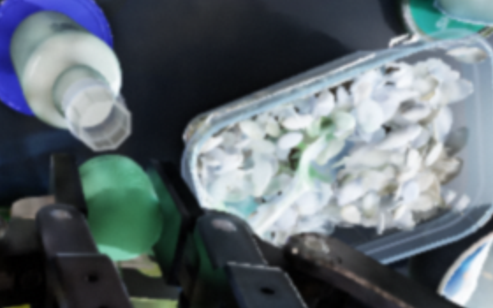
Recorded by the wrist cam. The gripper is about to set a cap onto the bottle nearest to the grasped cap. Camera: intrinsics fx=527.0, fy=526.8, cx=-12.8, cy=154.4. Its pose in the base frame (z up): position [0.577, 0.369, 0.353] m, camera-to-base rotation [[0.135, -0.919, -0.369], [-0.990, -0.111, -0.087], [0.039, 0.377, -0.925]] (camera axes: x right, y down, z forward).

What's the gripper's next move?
Tilt the cap's back end 6° right and 2° toward the top of the picture, pivoting on its leading end. Shift the cap 0.72 cm right and 0.90 cm toward the top of the picture. Then slide it straight on.
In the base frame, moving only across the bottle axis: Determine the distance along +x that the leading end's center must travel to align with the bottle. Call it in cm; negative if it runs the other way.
+0.99
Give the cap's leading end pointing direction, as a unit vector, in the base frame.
[0.05, -0.09, -0.99]
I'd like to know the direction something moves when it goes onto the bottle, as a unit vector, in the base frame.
[0.00, 0.00, -1.00]
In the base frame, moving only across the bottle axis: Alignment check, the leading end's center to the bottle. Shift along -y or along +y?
-y
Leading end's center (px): (108, 190)
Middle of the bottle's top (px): (105, 126)
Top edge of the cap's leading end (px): (111, 154)
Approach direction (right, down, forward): [-0.04, -0.38, 0.93]
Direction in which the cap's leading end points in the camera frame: [0.06, -0.41, 0.91]
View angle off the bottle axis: 24°
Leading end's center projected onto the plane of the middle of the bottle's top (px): (84, 148)
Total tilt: 6°
